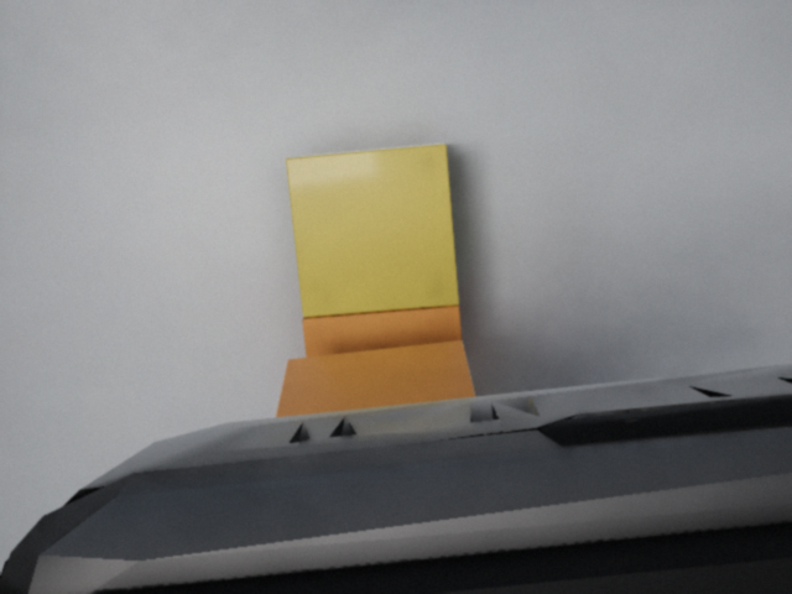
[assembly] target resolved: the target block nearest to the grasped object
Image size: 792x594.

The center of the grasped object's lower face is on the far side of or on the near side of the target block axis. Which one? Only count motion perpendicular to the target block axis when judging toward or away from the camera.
Far side

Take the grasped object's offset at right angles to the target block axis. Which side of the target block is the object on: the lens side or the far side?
the far side

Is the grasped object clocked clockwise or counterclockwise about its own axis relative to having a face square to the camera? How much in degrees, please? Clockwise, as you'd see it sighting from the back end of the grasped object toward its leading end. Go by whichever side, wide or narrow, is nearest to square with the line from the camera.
5° counterclockwise

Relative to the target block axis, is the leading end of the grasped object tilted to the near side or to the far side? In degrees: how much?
9° to the near side

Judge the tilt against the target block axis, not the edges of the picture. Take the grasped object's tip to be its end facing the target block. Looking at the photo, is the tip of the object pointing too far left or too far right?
It's pointing too far left.

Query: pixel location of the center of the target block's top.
[387, 389]

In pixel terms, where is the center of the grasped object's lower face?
[384, 427]

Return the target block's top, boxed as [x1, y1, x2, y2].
[300, 305, 472, 470]

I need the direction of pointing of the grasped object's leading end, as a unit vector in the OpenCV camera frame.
[-0.02, -0.33, 0.94]

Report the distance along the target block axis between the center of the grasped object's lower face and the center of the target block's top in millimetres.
21.9 mm

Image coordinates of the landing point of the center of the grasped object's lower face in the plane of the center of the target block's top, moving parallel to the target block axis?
[389, 401]

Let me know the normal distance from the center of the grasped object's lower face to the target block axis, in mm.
3.2
